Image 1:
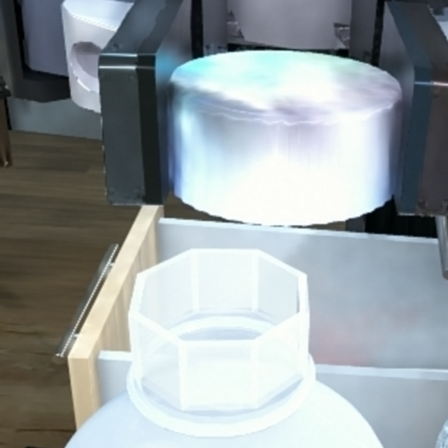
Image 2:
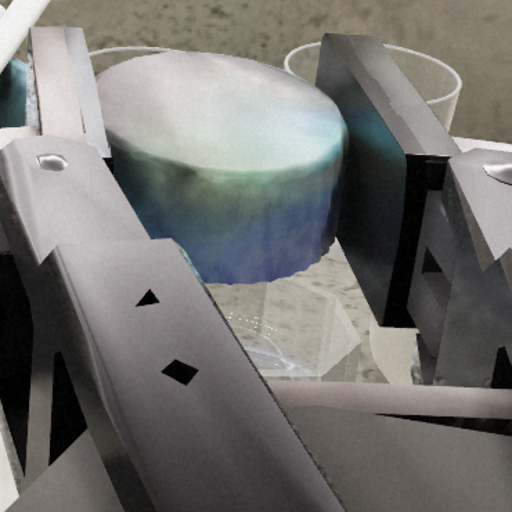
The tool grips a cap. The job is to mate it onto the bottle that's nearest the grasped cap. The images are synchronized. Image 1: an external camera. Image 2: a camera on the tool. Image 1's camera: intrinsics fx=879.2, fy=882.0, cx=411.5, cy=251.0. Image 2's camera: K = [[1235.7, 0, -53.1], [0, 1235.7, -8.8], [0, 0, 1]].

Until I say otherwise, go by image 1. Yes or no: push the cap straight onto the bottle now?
No. Tilt the cap's top 4 degrees closer to the camera, pivoting on its leading end. Move the cap 9 mm left and 3 mm closer to the camera. Then guide it straight on.
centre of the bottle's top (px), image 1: (221, 293)
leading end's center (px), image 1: (284, 178)
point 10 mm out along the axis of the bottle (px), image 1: (220, 238)
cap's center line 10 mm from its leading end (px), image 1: (285, 113)
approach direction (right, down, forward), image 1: [-0.10, 0.85, 0.51]
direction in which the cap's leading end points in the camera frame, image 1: [-0.08, 0.89, 0.45]
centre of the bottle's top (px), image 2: (253, 316)
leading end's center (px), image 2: (202, 208)
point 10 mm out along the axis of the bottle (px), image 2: (261, 253)
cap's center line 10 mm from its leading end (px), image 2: (211, 141)
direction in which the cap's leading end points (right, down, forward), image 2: [-0.03, 0.92, 0.40]
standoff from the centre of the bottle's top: 19 mm
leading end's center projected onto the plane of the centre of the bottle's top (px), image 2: (191, 329)
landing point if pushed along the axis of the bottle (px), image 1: (282, 282)

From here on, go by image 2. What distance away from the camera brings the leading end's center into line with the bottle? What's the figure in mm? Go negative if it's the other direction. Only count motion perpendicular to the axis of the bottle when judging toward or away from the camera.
6

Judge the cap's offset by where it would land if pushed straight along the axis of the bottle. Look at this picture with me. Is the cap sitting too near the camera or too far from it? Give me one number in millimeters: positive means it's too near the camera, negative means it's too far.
+6 mm
